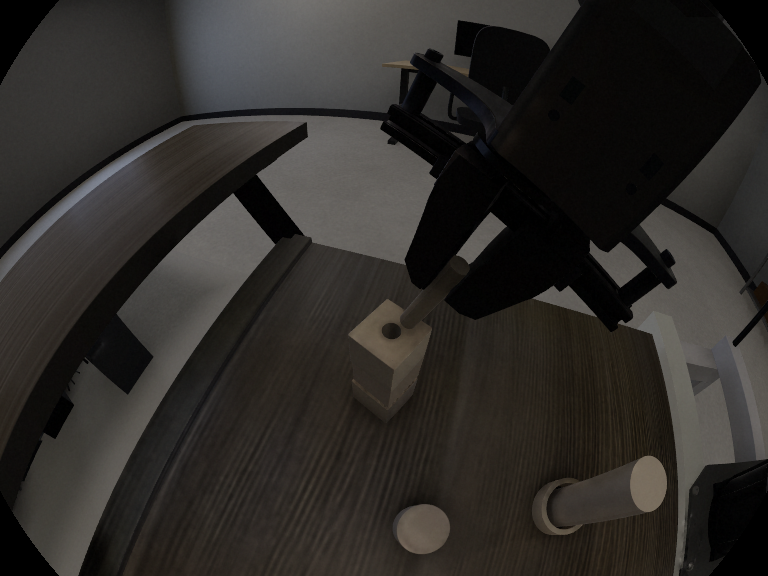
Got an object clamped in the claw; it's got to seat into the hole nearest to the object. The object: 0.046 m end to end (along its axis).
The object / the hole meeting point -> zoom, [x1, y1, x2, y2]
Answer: [380, 270, 490, 380]
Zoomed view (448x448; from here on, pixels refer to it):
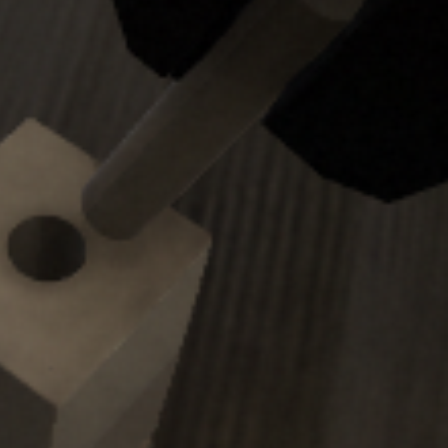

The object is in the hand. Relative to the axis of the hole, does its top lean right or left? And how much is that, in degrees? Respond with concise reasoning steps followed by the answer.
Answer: Leading end at [113, 208]
30 mm back along its center line: [237, 75]
If it were straight, that would be at [144, 22]
The difference has a component of 98.3 px right
At about 10.3 px/mm, that's 98.3 / 10.3 = 9.5 mm
Its top leans asin(9.5 / 30) = 18° that way, so its leading end points left
Final answer: Right, 18°

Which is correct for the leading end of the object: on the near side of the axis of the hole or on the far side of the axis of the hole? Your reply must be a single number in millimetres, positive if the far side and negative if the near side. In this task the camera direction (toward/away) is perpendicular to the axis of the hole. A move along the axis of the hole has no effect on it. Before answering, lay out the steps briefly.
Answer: Leading end at [113, 208], hole at [47, 247]
Gap along the axis ≈ 5.6 mm
Pushed straight in, it lands at [108, 236]
Its miss has a component of 19.6 px to the far side
Scale that way ≈ 6.87 px/mm
Offset = 19.6 / 6.87 = 2.9 mm
Final answer: 2.9

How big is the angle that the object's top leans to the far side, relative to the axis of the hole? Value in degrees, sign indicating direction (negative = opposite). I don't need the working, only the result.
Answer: -7
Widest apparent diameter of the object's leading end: 75 px
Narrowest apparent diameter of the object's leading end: 61 px
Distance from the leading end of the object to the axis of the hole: 7.6 mm
